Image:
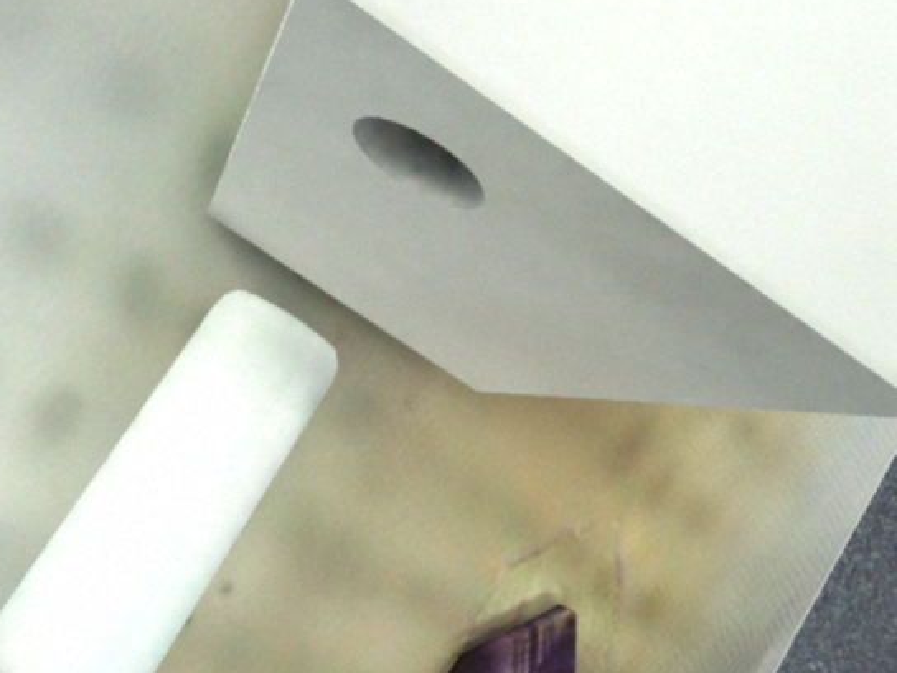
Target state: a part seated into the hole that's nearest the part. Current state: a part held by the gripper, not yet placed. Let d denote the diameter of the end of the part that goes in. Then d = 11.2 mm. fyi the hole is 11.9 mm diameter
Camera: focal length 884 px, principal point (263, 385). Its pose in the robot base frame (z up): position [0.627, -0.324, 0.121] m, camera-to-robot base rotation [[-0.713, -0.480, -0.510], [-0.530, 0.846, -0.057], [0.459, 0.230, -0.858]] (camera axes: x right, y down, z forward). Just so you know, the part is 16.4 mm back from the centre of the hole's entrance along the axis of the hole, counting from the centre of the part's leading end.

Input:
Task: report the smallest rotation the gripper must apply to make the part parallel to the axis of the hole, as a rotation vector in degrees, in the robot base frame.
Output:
[0, 0, 1]

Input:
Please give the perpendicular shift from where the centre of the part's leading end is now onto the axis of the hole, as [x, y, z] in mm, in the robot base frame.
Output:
[-4.0, 0.0, -2.8]

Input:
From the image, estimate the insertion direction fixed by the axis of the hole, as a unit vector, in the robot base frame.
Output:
[0.00, -1.00, 0.00]

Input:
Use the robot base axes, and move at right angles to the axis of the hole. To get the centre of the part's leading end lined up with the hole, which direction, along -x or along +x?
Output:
-x

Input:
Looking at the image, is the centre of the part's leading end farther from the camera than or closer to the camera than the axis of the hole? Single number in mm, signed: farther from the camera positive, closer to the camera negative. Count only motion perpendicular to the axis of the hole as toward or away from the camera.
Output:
-4.5

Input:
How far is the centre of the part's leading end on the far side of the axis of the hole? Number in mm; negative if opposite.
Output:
-4.5

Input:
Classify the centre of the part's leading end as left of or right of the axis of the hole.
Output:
left

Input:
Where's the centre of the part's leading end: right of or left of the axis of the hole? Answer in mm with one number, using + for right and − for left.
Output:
-2.1

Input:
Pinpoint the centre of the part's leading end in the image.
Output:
(288, 319)

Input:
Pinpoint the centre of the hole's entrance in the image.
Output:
(417, 165)

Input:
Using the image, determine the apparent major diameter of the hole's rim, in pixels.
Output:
152 px

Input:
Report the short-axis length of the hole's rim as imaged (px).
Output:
54 px

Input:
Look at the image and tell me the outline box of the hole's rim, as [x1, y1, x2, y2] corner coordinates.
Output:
[352, 116, 484, 209]

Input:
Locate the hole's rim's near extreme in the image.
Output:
(434, 140)

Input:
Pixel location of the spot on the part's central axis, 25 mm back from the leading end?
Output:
(98, 614)

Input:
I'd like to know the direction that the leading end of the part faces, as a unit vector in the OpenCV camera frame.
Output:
[0.54, -0.84, 0.06]

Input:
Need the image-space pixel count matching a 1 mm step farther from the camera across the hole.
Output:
4.6

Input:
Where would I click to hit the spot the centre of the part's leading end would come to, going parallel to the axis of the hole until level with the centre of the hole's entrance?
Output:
(405, 132)

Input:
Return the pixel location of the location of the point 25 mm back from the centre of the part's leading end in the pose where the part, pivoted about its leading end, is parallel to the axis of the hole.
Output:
(102, 616)
